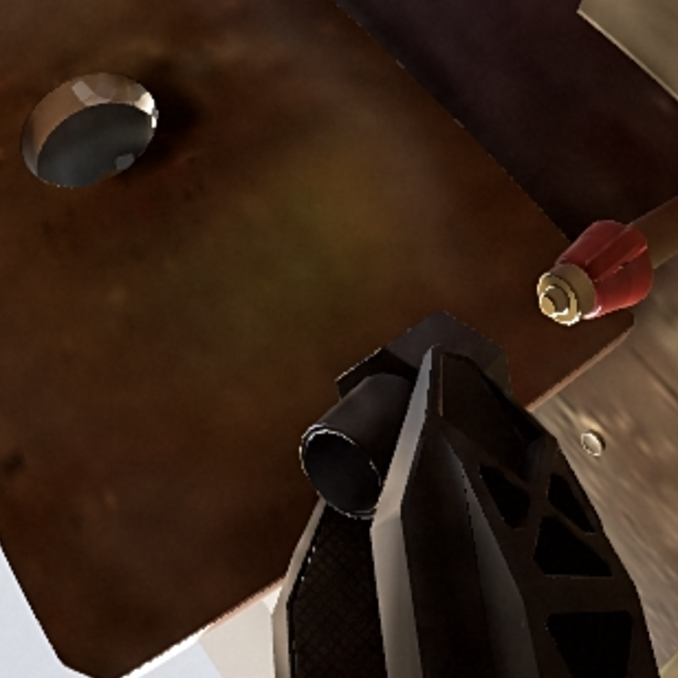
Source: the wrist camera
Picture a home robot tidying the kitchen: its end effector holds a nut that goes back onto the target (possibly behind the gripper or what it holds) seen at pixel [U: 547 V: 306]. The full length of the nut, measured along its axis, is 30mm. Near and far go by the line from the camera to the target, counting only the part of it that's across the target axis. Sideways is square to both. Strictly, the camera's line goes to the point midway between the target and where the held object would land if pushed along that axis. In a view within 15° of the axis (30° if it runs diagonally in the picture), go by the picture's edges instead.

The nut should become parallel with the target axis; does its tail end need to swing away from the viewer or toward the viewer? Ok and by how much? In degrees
21° away
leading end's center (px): (452, 379)
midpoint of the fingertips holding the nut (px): (377, 395)
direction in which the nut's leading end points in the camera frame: [0.55, -0.37, 0.75]
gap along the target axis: 25.0 mm
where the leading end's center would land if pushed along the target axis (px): (552, 315)
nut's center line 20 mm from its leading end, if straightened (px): (354, 440)
